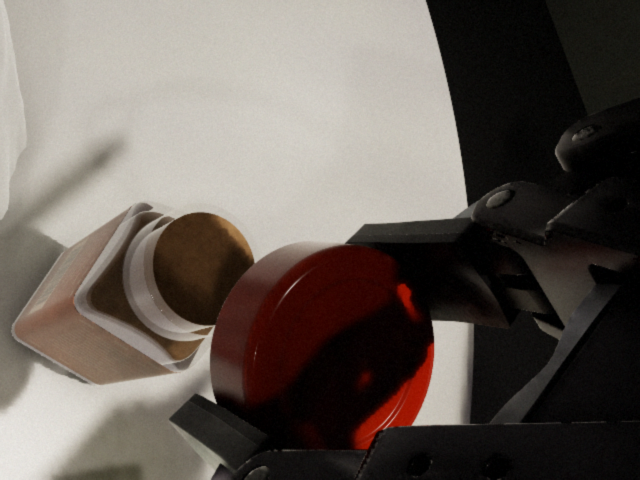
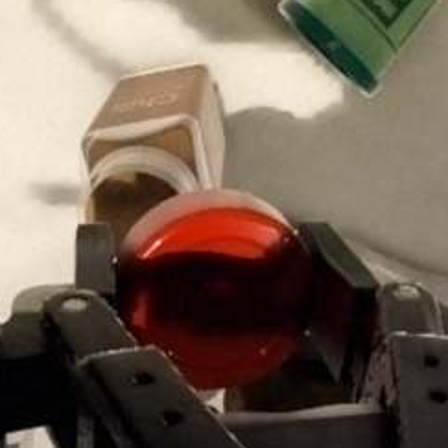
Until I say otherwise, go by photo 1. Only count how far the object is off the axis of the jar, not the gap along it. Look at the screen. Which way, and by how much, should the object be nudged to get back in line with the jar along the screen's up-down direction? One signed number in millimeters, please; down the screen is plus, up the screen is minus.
-25.0 mm
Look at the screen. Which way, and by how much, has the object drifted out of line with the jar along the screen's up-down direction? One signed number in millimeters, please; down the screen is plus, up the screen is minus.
+25.0 mm
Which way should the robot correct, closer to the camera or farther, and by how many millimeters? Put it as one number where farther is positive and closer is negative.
+14.9 mm
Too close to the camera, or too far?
Too close.
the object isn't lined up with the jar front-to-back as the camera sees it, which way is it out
forward, toward the camera
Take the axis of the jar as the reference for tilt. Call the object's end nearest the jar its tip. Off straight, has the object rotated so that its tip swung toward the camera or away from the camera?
Away from the camera
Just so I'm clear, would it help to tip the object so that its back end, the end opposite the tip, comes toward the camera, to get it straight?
No
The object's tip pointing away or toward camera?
away
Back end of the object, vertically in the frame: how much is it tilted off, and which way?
14°, down
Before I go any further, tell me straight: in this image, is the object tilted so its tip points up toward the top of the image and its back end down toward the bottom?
Yes
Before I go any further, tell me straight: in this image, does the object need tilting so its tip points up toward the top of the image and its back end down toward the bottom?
No
